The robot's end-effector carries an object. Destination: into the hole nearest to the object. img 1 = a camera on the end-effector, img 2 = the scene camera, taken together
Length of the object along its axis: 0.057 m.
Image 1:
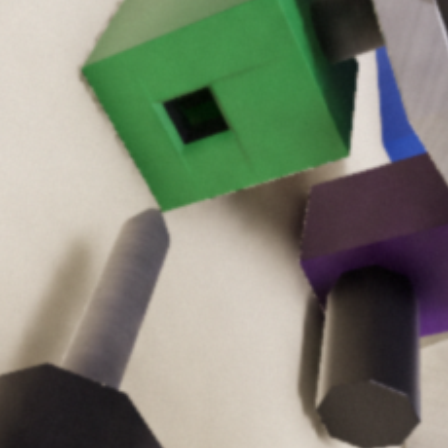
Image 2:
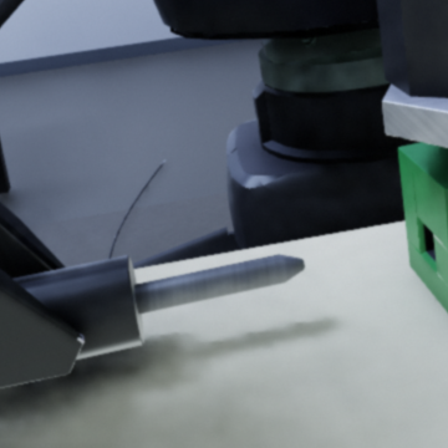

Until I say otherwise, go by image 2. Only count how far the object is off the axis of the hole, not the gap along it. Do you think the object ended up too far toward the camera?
No
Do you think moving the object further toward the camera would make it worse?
No
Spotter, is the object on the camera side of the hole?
No
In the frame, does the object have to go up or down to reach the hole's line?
It has to go down in the frame.
